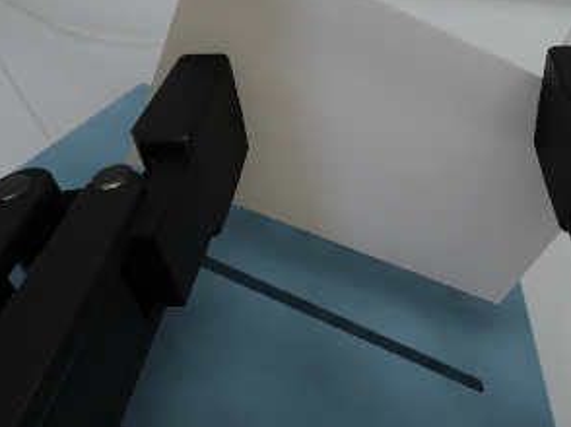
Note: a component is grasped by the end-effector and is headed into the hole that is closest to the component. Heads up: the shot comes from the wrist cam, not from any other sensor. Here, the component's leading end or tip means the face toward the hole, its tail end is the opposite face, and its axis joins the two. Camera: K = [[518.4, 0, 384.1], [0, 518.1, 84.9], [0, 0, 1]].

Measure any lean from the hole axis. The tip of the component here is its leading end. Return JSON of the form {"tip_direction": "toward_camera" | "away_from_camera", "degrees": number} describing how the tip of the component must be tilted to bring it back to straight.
{"tip_direction": "toward_camera", "degrees": 3.5}
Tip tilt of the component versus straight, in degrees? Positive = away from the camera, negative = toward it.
+3.5°
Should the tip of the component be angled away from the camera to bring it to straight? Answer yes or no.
no
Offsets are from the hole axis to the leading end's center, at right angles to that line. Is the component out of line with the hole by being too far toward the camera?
No
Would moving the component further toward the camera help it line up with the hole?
Yes
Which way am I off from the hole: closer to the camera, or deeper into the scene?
Deeper into the scene.
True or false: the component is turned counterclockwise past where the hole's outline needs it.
True
